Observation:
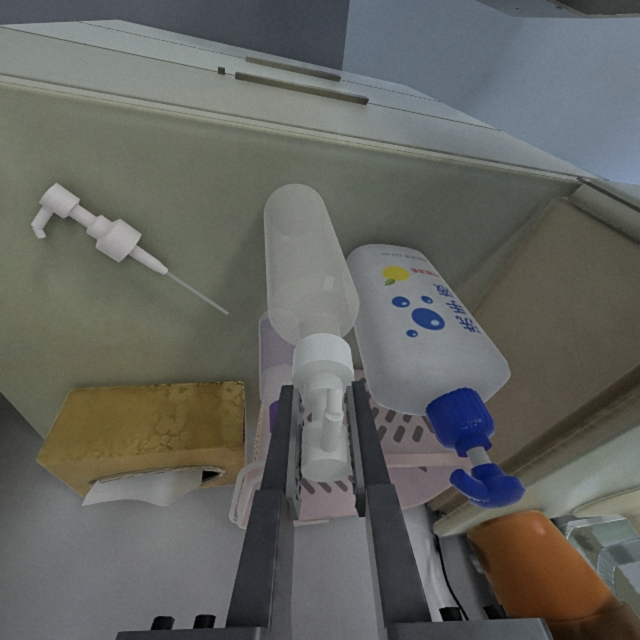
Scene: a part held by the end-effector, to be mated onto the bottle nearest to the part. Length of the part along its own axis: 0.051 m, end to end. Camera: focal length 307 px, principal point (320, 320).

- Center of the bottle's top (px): (318, 329)
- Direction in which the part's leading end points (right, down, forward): [-0.03, -0.60, 0.80]
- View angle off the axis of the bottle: 47°
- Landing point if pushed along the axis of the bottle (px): (317, 330)
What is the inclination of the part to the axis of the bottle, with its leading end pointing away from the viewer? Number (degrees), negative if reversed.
+9
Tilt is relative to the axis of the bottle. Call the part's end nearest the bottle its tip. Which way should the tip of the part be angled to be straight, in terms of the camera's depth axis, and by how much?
Toward the camera, 9°
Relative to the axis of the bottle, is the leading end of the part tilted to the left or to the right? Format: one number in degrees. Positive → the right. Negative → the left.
+6
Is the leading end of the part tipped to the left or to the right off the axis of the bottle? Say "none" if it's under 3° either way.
Right
